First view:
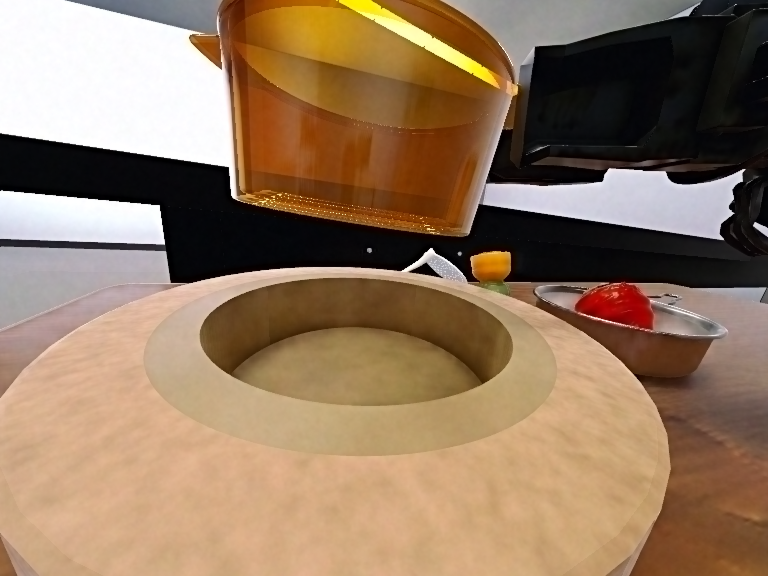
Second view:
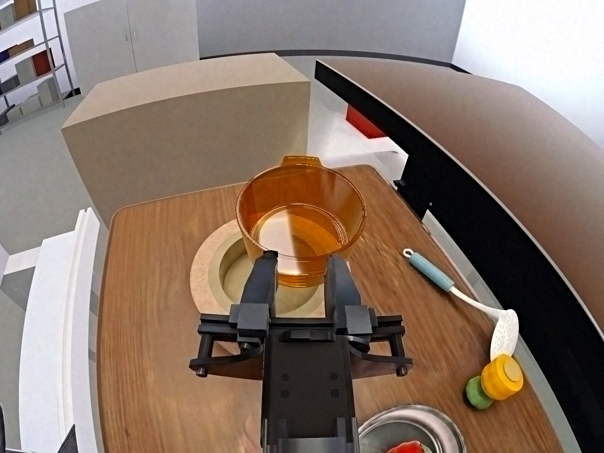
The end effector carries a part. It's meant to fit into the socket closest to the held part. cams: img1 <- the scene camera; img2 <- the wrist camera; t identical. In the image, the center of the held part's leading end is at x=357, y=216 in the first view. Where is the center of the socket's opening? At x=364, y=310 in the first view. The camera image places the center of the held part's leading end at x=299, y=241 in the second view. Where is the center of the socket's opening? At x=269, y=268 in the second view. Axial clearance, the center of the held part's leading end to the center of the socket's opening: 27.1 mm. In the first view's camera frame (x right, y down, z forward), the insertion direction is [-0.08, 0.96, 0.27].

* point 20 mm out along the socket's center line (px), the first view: x=368, y=244
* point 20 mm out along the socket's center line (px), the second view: x=269, y=253
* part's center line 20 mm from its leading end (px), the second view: x=300, y=224
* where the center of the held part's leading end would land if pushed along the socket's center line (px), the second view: x=297, y=262
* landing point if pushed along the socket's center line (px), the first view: x=353, y=289
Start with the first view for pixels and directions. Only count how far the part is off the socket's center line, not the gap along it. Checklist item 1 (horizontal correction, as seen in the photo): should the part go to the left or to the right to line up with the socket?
Right
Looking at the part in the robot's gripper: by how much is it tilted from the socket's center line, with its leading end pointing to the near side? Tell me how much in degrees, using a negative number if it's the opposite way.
-1
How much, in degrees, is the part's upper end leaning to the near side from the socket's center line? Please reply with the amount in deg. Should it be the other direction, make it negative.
1
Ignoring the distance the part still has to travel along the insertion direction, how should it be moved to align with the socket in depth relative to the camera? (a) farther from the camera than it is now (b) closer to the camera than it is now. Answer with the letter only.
b
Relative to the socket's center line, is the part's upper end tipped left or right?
right
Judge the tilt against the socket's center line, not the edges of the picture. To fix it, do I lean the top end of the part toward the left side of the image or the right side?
Left side
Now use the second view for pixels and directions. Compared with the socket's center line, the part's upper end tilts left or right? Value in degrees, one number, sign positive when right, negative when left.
-1
